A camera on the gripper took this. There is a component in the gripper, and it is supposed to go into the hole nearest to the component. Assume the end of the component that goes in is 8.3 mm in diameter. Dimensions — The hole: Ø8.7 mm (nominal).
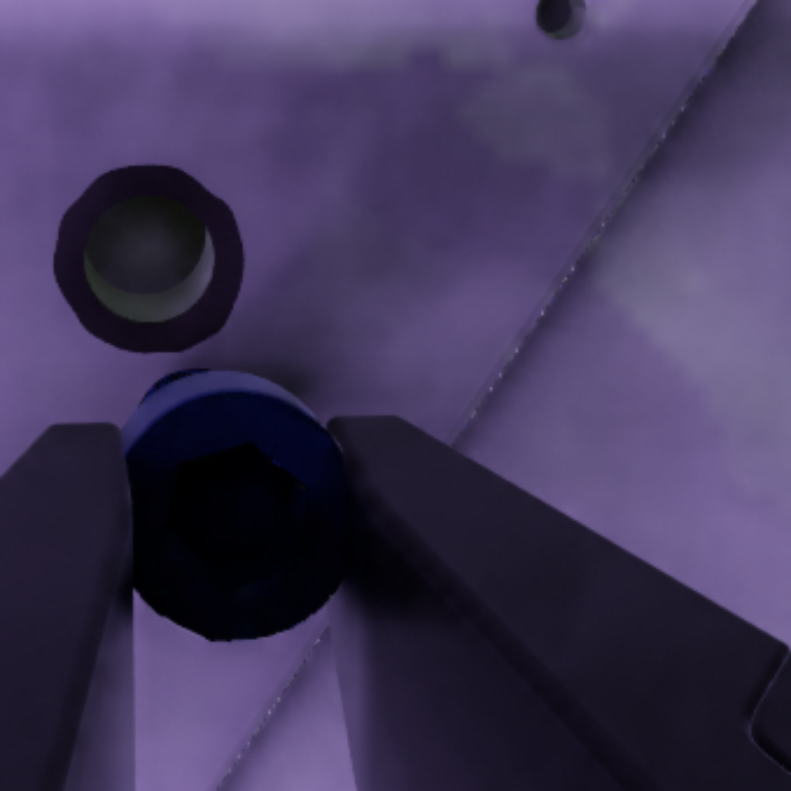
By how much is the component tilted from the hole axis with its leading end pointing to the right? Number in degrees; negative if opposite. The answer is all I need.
-1

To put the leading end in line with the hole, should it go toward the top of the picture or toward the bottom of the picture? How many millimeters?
up, 11.1 mm

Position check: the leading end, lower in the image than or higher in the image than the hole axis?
lower

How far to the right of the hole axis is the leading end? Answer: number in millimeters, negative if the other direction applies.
3.0

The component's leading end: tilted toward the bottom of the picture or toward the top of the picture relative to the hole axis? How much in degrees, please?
down, 7 degrees
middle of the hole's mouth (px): [149, 260]
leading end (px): [194, 430]
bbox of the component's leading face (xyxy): [132, 367, 257, 493]
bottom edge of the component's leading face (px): [194, 494]
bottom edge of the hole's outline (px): [149, 325]
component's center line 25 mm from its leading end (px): [230, 504]
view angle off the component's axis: 10 degrees

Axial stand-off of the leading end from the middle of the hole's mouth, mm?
Unclear when looking along the axis: about 0 to 6 mm. A look from the side would help.
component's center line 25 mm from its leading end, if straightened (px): [222, 564]
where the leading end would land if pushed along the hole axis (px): [193, 423]
